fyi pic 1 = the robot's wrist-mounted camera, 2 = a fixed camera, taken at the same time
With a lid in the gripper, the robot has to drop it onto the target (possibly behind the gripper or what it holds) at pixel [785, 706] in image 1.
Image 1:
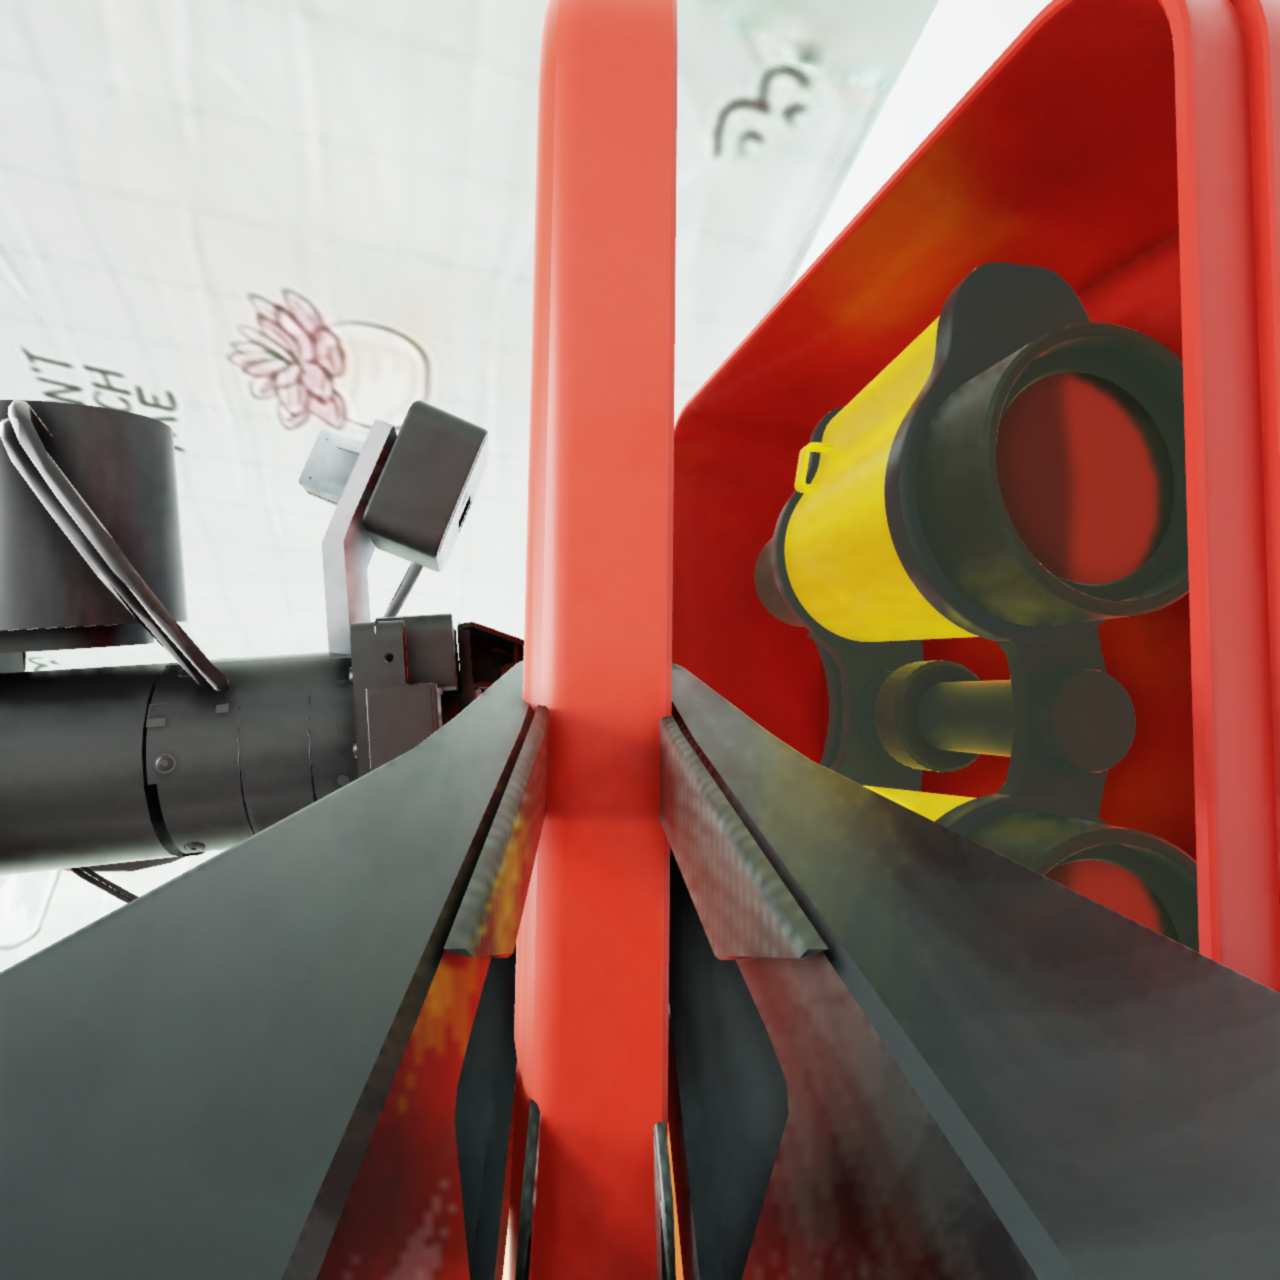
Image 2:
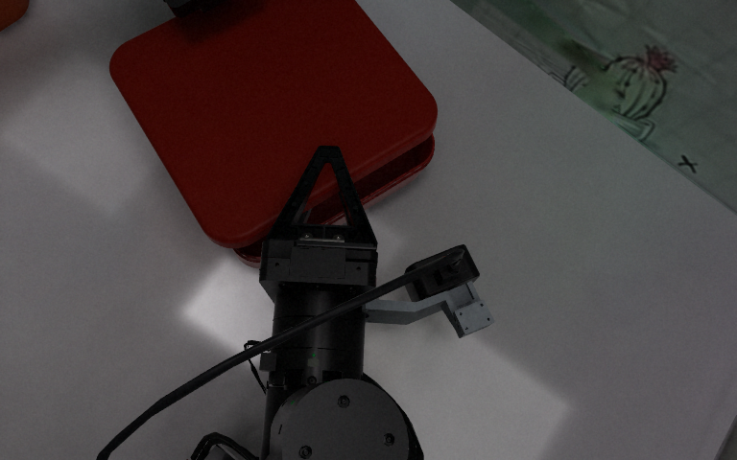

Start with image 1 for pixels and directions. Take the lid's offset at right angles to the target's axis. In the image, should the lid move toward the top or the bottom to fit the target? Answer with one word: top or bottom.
top
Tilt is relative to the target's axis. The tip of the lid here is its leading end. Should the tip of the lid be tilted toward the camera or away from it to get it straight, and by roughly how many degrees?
Away from the camera, 14°
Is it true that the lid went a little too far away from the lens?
Yes
